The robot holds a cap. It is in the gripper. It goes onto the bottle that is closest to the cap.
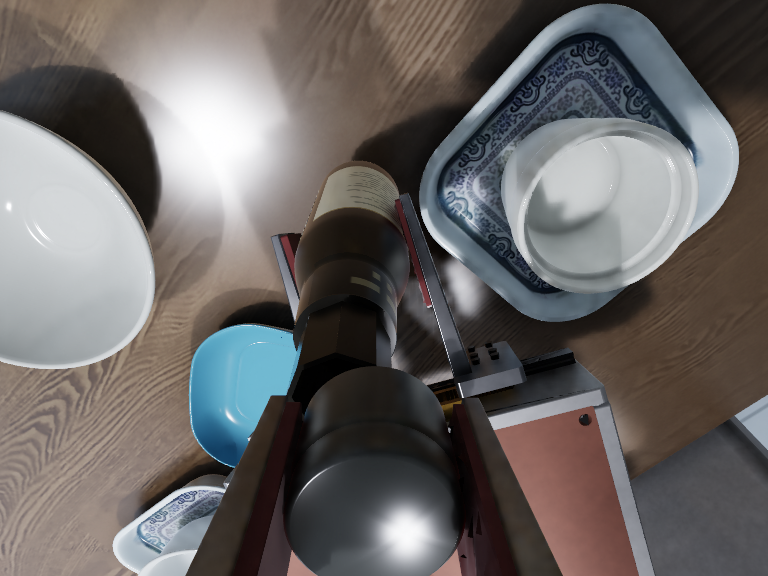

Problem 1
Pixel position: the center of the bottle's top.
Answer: (339, 396)

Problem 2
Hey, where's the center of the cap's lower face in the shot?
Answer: (374, 430)

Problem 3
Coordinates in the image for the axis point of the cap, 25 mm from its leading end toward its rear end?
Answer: (374, 519)

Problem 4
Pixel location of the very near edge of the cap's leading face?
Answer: (378, 366)

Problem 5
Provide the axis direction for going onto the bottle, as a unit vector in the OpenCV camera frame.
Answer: [-0.02, -0.47, 0.88]

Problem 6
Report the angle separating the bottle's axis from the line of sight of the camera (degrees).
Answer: 41 degrees

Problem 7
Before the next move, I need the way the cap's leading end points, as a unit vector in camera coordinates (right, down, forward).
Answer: [-0.02, -0.29, 0.96]

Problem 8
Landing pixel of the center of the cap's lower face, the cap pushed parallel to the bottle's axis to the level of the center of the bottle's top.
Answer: (374, 394)

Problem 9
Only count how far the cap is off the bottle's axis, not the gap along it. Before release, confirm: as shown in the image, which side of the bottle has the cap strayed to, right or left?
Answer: Right

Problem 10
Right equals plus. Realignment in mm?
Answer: -8.4 mm

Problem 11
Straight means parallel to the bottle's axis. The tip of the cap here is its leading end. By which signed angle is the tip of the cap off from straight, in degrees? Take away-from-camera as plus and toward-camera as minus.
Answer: +11°

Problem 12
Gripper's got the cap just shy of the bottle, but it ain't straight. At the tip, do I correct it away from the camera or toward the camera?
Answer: Toward

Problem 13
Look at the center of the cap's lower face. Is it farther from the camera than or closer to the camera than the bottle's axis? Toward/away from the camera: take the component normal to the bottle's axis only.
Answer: closer

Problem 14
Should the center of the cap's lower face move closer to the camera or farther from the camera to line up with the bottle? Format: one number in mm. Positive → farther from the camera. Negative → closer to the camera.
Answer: 0.8
